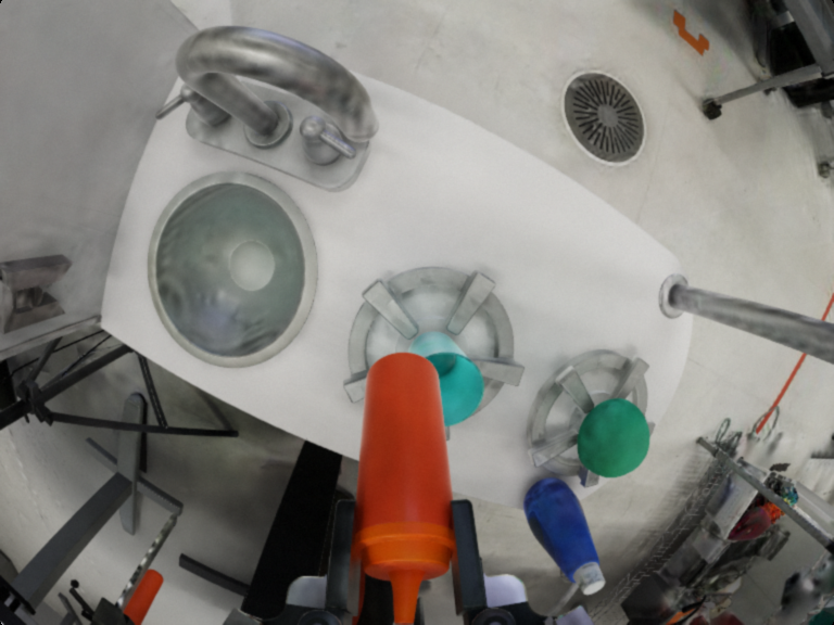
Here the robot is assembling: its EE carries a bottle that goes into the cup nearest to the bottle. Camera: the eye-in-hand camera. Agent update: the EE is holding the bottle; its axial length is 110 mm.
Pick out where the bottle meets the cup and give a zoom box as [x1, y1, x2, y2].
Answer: [70, 115, 580, 625]
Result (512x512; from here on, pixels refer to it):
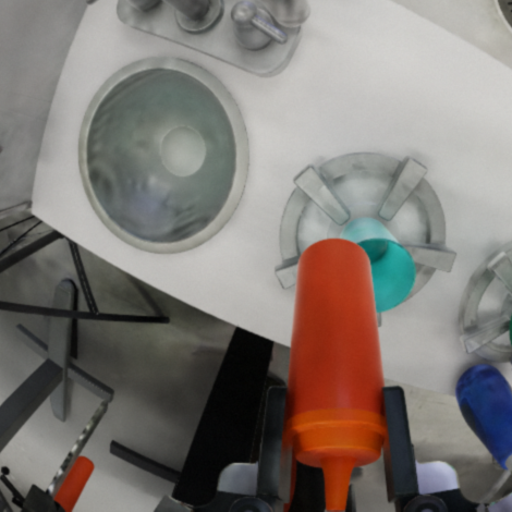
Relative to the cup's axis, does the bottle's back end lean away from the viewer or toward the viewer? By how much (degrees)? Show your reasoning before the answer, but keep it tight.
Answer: If it were straight, the bottle would be seen about 22° from end-on
It's seen about 40° from end-on
Its back end leans 40 - 22 = 18° away from the viewer, so its leading end points toward the viewer
So: 18° away
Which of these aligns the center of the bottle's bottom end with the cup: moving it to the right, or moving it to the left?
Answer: right
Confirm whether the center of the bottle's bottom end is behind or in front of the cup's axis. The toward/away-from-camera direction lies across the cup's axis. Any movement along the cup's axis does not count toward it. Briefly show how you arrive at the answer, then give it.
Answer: Leading end at [334, 266], cup at [375, 277]
Gap along the axis ≈ 30.4 mm
Pushed straight in, it lands at [332, 245]
Its miss has a component of 39.4 px toward the viewer
Scale that way ≈ 1.61 px/mm
Offset = 39.4 / 1.61 = 24.5 mm
So: in front
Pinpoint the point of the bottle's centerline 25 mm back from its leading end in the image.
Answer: [336, 303]
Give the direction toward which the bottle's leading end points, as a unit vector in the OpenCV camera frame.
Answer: [-0.07, -0.48, 0.87]
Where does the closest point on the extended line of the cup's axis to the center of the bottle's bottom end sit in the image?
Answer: [383, 301]
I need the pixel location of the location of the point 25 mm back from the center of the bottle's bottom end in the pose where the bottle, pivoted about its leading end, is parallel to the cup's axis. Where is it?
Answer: [335, 288]
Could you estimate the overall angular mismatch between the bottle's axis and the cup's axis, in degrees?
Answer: 17
